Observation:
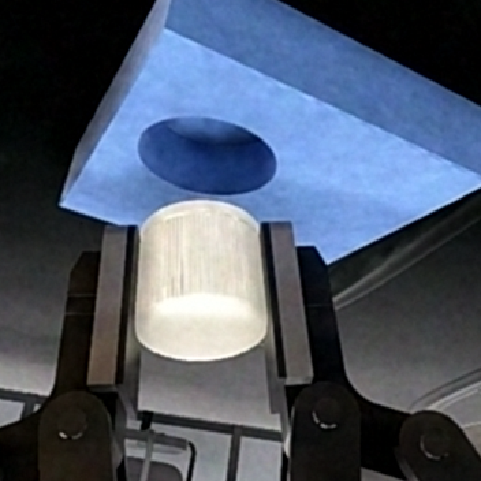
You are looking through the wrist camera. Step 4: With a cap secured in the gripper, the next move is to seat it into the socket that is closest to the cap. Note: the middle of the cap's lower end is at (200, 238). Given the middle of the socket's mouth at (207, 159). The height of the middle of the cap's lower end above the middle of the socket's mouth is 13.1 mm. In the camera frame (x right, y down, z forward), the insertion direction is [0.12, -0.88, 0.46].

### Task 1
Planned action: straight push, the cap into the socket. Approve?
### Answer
No. Swing the cap's back end 8.7 degrees to the left and 12.5 degrees away from the viewer, pivoting on its leading end. Move the cap 2 mm to the left and 15 mm toward the viewer. Then slide it straight in.
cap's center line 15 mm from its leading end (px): (201, 291)
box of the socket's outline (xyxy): [137, 116, 277, 195]
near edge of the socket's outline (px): (213, 118)
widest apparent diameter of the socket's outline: 142 px
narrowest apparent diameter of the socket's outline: 76 px
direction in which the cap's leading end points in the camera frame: [-0.06, -0.78, 0.63]
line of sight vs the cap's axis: 53.4 degrees
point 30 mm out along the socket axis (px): (185, 281)
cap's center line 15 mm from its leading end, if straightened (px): (190, 297)
